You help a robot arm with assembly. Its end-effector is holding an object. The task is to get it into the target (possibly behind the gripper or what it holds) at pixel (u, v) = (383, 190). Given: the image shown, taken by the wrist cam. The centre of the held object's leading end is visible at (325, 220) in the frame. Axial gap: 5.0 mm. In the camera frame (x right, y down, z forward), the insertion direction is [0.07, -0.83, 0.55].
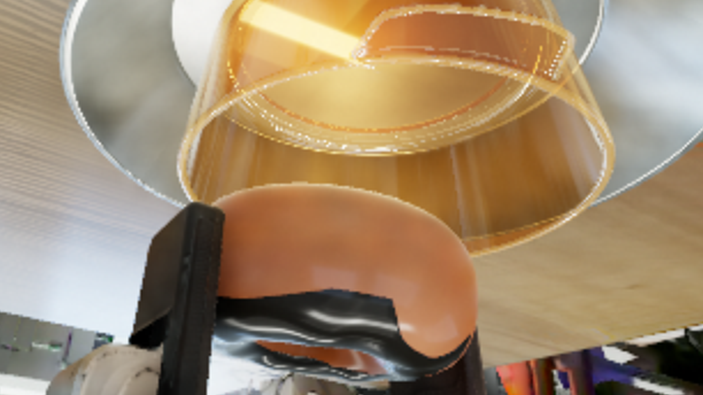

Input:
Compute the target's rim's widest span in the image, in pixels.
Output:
418
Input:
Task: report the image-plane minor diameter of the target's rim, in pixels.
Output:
196
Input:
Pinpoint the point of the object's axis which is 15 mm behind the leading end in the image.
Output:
(319, 292)
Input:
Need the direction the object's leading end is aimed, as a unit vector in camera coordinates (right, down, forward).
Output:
[0.12, -0.89, 0.44]
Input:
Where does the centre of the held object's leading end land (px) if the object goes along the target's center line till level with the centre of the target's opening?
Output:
(325, 199)
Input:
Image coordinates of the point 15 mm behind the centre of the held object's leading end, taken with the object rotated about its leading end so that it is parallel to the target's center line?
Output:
(324, 289)
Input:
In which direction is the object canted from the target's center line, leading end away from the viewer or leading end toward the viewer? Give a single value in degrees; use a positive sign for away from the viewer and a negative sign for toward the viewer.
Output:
-6
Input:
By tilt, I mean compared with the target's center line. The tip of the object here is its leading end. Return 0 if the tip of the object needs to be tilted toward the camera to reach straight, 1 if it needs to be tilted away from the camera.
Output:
1
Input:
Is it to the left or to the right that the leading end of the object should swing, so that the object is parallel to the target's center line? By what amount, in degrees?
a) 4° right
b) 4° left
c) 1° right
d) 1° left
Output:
b
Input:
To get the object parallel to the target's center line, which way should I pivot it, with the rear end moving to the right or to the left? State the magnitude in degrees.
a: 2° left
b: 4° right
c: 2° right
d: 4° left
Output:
b
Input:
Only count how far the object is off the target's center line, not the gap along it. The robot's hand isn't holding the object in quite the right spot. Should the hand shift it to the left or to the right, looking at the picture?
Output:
It should shift it to the right.
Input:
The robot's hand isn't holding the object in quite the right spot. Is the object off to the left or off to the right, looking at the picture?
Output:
It's off to the left.
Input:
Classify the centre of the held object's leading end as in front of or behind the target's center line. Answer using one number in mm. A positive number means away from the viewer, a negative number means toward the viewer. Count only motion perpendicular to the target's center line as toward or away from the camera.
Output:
4
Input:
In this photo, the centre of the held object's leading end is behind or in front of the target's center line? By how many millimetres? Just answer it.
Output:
4 mm behind
